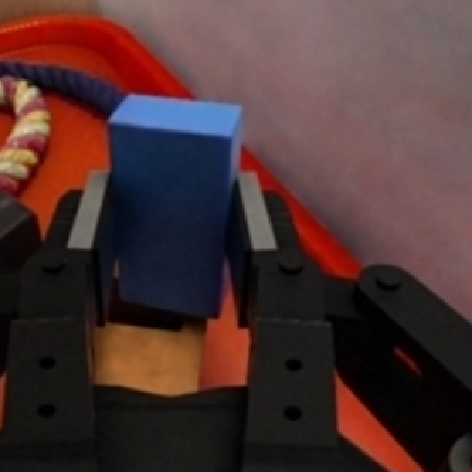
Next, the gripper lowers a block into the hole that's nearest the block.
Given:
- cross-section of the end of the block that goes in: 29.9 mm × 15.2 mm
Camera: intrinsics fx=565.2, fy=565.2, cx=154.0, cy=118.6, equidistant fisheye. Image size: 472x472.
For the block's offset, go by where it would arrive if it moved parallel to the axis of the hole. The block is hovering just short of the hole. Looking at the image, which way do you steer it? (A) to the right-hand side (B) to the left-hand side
B

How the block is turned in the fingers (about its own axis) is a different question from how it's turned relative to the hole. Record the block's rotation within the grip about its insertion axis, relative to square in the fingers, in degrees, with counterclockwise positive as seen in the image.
-15°

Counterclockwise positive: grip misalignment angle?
-15°

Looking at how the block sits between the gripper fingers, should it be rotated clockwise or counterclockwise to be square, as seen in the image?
Counterclockwise

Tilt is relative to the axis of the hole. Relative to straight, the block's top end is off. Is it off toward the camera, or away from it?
away

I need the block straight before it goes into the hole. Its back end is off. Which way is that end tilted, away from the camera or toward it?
Away from the camera.

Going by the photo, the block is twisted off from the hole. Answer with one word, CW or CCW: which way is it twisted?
CW
